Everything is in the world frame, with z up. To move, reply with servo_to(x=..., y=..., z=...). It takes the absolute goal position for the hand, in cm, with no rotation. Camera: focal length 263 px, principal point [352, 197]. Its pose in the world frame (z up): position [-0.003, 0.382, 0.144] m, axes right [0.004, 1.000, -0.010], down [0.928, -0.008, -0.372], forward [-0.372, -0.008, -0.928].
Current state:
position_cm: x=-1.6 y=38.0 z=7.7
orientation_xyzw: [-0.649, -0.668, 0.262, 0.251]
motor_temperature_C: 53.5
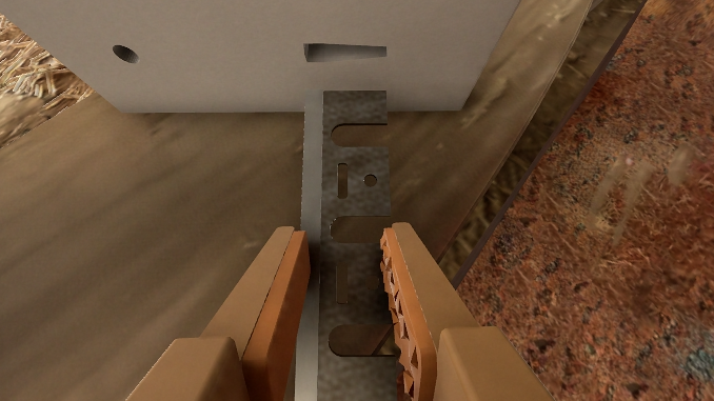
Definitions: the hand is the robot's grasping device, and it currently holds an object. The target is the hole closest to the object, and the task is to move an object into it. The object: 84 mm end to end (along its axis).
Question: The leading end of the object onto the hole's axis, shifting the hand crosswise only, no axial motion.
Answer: servo_to(x=-1.6, y=38.0, z=7.3)
